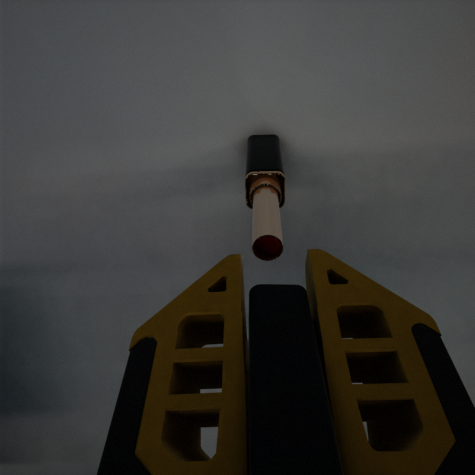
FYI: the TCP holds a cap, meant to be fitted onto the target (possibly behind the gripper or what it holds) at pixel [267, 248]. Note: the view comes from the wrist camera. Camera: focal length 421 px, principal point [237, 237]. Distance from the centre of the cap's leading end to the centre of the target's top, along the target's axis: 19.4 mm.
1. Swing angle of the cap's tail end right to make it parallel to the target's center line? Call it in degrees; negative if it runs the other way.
-1
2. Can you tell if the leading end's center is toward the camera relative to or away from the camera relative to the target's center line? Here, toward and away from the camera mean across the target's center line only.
Away
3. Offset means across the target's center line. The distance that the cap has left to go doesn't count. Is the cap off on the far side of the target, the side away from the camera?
Yes
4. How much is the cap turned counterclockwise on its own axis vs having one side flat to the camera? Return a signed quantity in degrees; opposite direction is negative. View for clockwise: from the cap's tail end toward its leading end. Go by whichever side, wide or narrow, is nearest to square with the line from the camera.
-7
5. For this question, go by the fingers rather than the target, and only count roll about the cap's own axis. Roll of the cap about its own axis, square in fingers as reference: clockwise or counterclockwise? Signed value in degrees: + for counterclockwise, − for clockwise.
-4
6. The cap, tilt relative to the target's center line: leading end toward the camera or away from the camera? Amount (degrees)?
Away, 2 degrees
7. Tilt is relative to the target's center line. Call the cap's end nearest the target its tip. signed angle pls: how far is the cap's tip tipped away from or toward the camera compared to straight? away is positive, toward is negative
+2°
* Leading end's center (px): [277, 307]
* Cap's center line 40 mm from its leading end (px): [290, 448]
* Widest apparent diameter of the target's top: 32 px
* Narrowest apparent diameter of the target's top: 26 px
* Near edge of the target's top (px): [266, 234]
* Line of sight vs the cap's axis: 39 degrees
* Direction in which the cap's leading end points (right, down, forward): [0.02, -0.49, 0.87]
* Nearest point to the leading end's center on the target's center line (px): [269, 289]
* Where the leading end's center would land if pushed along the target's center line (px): [274, 264]
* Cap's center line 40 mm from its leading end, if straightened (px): [286, 454]
